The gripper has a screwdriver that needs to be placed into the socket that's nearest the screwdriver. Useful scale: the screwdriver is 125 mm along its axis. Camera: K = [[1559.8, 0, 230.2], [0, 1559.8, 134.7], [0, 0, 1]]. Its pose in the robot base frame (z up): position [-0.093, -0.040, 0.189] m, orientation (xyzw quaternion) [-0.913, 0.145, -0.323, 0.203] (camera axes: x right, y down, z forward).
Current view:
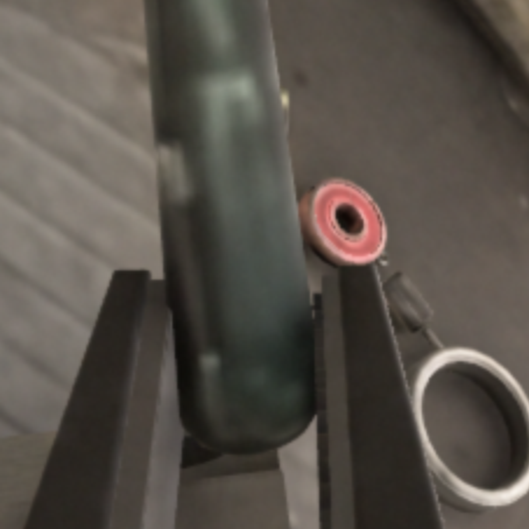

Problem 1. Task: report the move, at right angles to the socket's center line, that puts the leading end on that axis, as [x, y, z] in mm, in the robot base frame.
[-6.2, 6.6, -13.6]
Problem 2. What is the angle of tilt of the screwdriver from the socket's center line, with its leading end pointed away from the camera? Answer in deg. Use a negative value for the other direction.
20
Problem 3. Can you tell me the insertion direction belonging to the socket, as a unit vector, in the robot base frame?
[0.00, -0.90, -0.44]
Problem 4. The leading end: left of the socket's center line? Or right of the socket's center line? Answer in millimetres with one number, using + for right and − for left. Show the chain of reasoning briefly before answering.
Leading end at [255, 446], socket at [141, 457]
Gap along the axis ≈ 1.7 mm
Pushed straight in, it lands at [256, 459]
Its miss has a component of 114.4 px right
Scale that way ≈ 8.12 px/mm
Offset = 114.4 / 8.12 = 14.1 mm
Answer: 14.1
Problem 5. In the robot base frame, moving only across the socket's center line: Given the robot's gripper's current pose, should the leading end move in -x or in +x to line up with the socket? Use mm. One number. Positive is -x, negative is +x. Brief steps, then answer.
Move right ≈ -14.1 mm, along [0.79, -0.27, 0.55]
Move away from the camera ≈ 8.1 mm, along [0.61, 0.35, -0.71]
x: -14.1 × 0.79 + 8.1 × 0.61 = -6.2 mm
Answer: 6.2
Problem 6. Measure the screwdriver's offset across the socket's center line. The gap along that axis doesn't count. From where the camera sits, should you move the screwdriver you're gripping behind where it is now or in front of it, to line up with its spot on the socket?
Behind
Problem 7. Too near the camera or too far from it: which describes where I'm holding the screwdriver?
Too near the camera.
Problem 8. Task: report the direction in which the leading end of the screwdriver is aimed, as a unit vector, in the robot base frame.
[0.23, -0.73, -0.64]
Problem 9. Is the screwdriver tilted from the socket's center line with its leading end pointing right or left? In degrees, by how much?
1° right
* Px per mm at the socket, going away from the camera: 2.1
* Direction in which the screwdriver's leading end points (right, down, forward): [0.12, 0.91, 0.40]
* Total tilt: 20°
